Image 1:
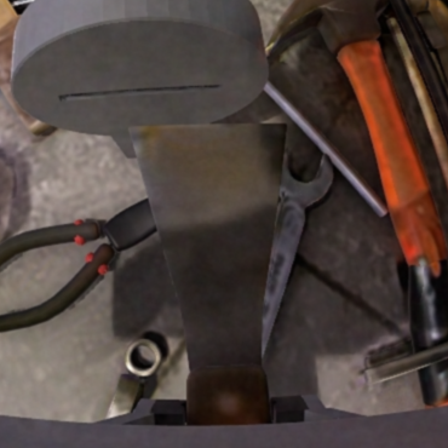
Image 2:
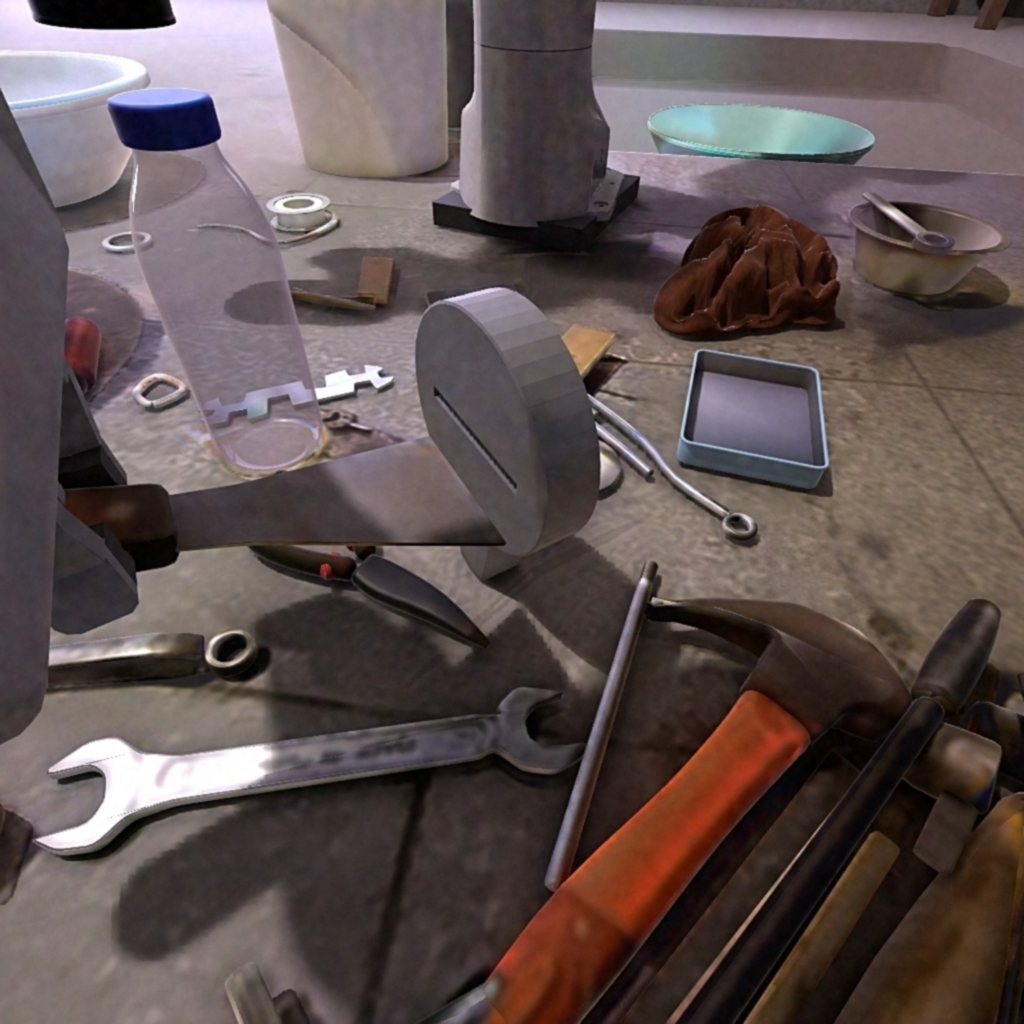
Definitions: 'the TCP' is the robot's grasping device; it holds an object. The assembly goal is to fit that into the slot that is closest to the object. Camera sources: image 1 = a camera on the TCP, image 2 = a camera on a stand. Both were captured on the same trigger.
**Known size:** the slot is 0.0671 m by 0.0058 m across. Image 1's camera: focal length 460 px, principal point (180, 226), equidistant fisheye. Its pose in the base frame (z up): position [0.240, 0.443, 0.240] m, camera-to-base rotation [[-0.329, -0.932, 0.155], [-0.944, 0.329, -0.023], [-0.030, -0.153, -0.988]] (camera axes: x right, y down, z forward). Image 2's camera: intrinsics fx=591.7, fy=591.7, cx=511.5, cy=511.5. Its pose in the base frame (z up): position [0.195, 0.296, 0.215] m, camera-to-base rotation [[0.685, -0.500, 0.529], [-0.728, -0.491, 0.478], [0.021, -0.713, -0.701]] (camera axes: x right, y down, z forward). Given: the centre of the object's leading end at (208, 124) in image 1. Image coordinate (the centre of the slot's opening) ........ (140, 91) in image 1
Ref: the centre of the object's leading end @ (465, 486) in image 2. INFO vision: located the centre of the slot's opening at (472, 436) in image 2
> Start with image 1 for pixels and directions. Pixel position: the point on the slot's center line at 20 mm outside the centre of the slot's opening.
(143, 137)
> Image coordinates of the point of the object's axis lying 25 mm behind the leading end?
(213, 178)
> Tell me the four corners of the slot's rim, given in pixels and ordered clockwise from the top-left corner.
(57, 95), (222, 84), (220, 91), (60, 101)
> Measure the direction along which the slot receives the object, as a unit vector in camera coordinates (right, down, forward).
[-0.08, -0.98, 0.16]
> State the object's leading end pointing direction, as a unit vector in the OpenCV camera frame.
[-0.04, -0.91, 0.42]
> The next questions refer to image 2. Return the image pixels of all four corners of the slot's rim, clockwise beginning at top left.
(433, 385), (517, 484), (515, 495), (434, 396)
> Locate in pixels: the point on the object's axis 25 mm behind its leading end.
(400, 494)
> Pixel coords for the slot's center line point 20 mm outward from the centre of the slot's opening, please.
(427, 452)
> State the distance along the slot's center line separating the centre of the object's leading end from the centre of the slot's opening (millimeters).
17.5
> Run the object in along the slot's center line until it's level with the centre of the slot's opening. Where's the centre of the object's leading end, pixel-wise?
(506, 470)
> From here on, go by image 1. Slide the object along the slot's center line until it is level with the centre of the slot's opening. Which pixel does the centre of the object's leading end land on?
(204, 84)
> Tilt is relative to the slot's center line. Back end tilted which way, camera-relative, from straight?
Toward the camera.
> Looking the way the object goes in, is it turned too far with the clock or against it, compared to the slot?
Against it
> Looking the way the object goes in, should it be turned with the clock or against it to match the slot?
With it
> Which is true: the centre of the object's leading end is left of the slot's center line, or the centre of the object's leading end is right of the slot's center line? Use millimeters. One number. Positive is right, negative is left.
+26.1
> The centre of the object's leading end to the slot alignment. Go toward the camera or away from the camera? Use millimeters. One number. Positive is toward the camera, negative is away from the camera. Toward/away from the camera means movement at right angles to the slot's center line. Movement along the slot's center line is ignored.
-1.8
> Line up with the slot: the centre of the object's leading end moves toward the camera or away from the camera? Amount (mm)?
1.8 mm away
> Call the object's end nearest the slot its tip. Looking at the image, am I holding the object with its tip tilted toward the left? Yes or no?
No
